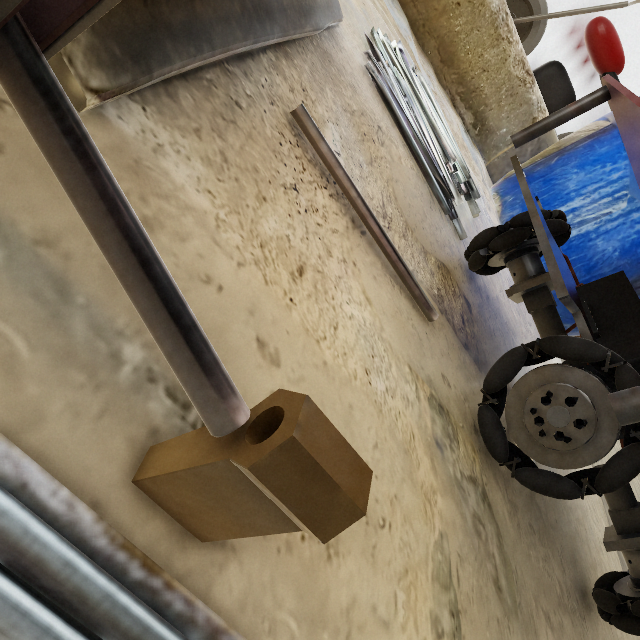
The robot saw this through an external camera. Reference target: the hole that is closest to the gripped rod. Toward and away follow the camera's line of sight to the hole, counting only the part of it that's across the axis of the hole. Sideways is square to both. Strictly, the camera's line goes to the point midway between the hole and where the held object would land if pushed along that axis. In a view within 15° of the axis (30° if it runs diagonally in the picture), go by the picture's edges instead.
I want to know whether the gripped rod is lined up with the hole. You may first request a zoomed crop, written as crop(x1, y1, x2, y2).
crop(110, 290, 320, 500)
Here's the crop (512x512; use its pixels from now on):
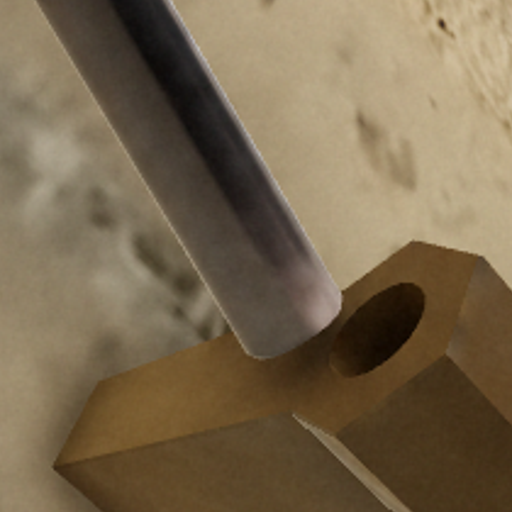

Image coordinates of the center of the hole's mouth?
[377, 328]

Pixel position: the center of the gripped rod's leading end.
[298, 330]

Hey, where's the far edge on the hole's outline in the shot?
[356, 309]

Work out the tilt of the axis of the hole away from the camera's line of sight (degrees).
61

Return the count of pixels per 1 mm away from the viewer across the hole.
4.3

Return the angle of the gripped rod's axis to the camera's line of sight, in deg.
75

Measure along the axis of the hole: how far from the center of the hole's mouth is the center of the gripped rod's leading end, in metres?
0.0034 m

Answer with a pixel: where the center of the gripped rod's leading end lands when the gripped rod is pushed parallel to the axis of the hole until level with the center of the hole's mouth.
[317, 349]

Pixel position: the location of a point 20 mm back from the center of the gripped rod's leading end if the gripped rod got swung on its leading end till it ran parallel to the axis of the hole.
[182, 212]

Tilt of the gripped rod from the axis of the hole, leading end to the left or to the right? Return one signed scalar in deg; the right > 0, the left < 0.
-13

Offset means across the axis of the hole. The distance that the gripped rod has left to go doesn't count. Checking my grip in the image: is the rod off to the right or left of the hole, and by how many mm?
Left, 6.4 mm

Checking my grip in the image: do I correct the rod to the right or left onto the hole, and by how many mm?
Right, 6.4 mm

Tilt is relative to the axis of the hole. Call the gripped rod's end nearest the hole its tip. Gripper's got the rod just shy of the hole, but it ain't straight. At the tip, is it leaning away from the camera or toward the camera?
Toward

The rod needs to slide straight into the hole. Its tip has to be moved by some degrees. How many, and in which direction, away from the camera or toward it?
11 degrees, away from the camera.

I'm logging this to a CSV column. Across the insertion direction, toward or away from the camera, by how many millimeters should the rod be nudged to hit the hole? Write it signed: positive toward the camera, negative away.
6.5

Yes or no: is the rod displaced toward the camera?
No
